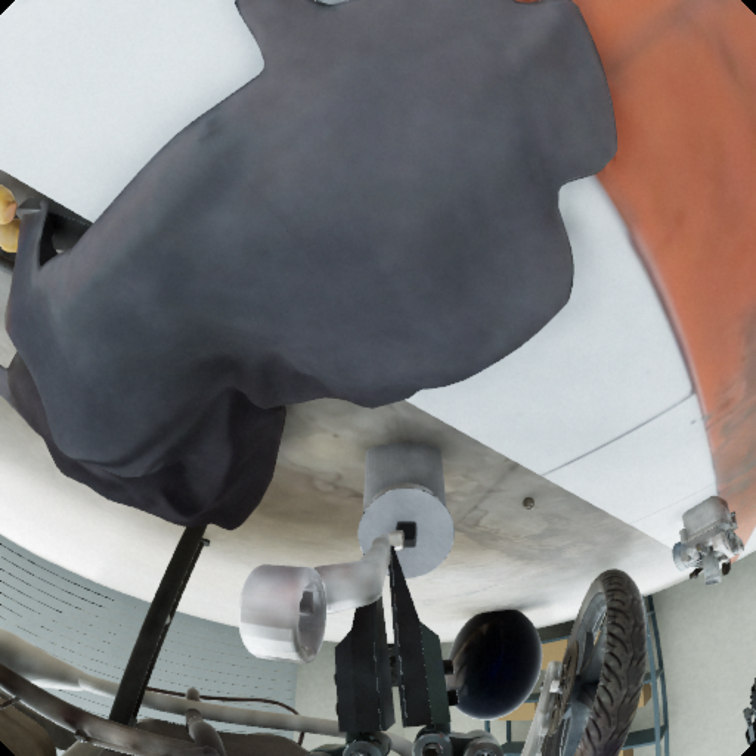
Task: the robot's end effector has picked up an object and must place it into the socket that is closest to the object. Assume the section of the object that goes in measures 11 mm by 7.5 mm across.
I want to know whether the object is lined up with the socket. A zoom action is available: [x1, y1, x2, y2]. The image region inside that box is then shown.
[320, 450, 470, 600]
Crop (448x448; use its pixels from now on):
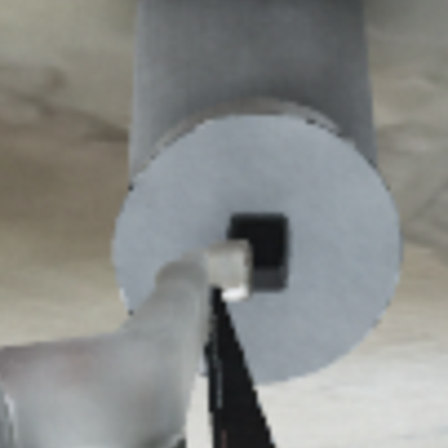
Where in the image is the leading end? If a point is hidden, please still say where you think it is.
[232, 268]
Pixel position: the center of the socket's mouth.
[258, 253]
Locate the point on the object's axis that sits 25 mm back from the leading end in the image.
[231, 278]
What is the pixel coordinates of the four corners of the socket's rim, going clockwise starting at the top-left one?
[227, 213], [291, 214], [289, 292], [225, 291]
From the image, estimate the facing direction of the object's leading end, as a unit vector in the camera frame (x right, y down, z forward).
[0.06, 0.38, 0.92]
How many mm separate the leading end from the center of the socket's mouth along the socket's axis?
Can't tell exactly when looking along the axis: roughly 0 to 13 mm. A look from the side would settle it.
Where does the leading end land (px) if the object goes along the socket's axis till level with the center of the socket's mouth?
[232, 266]
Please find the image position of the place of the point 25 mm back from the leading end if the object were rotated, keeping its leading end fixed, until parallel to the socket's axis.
[232, 306]
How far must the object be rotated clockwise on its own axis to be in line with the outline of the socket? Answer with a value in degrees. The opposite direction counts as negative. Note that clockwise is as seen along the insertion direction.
4
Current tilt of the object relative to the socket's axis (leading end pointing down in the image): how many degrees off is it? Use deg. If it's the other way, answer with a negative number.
11
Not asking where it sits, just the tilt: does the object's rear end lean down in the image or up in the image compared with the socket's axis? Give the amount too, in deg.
11° up
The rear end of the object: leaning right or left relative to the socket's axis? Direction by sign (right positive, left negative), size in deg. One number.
0
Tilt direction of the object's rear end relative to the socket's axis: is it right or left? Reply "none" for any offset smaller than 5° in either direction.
none
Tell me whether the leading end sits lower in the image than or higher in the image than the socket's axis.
Lower
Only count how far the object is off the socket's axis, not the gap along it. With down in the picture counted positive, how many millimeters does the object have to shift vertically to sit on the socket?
-2.5 mm
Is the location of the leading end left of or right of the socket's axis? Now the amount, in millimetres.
4.7 mm left
